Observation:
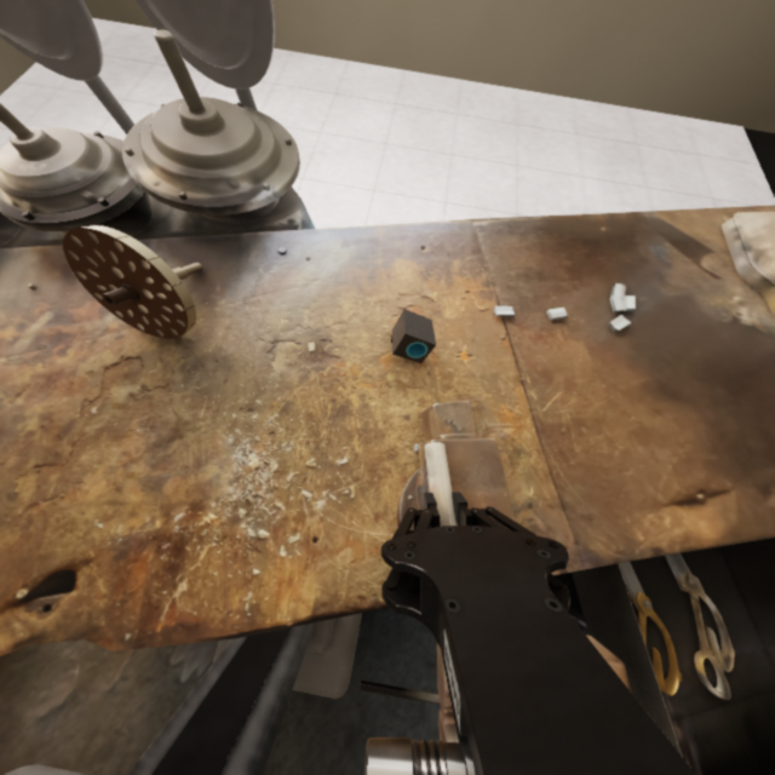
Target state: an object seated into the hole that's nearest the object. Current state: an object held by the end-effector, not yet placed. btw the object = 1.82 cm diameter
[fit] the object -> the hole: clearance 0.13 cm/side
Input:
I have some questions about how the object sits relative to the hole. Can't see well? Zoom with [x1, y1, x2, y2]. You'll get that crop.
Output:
[310, 300, 600, 590]
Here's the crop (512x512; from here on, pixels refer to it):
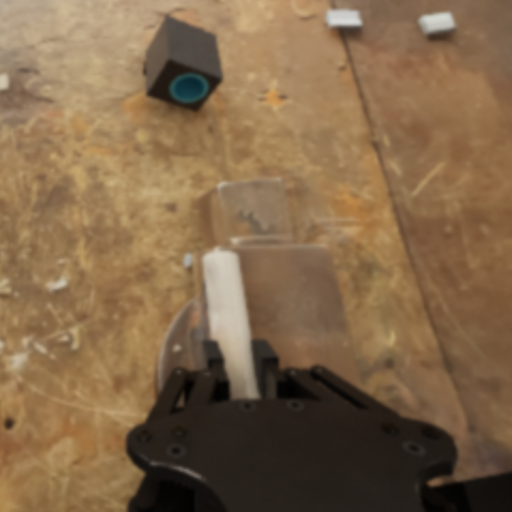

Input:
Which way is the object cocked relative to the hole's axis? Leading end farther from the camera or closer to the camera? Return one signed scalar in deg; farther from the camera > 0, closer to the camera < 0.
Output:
-5

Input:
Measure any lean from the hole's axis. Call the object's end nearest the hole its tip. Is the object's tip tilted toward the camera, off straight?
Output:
Yes.

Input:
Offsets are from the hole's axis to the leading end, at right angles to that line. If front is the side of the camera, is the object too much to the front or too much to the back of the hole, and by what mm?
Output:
Too much to the back, 12.9 mm.

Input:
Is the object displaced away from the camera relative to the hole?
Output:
Yes
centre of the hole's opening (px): (189, 88)
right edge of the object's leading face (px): (238, 255)
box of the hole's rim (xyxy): [173, 76, 204, 99]
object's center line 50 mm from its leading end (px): (234, 365)
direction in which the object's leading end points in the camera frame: [-0.01, -0.83, 0.55]
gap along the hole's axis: 115.8 mm
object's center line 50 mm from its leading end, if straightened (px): (233, 363)
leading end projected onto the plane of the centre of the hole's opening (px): (201, 100)
